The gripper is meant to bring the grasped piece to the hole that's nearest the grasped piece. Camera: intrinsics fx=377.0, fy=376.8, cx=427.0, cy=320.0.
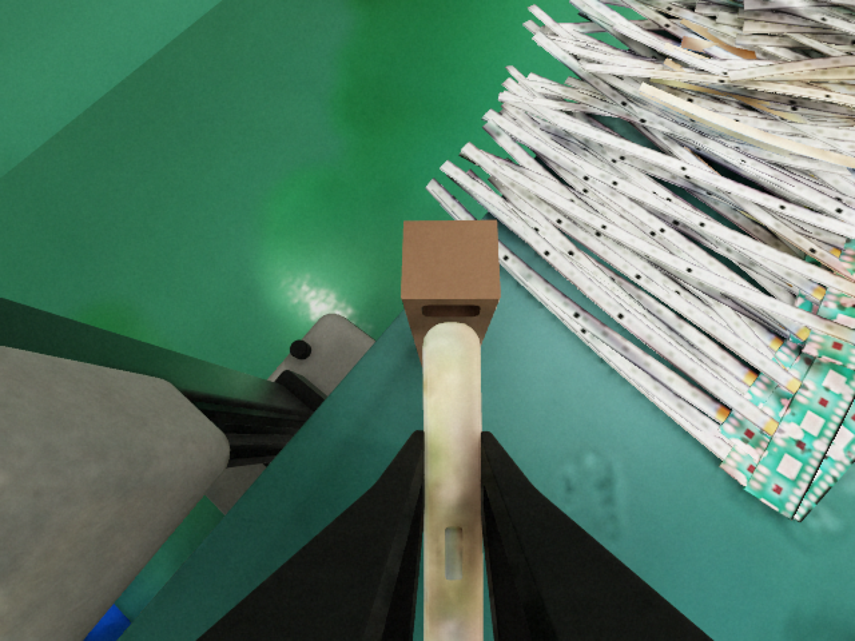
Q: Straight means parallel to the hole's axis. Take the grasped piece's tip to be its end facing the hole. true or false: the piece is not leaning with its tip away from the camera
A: true

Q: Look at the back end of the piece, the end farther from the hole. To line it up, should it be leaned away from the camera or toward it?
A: Toward it

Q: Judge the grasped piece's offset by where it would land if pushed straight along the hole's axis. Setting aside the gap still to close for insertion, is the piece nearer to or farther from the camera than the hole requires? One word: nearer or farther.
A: nearer

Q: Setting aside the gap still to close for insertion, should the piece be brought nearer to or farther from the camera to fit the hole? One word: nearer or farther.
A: farther

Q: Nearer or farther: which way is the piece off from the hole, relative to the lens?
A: Nearer
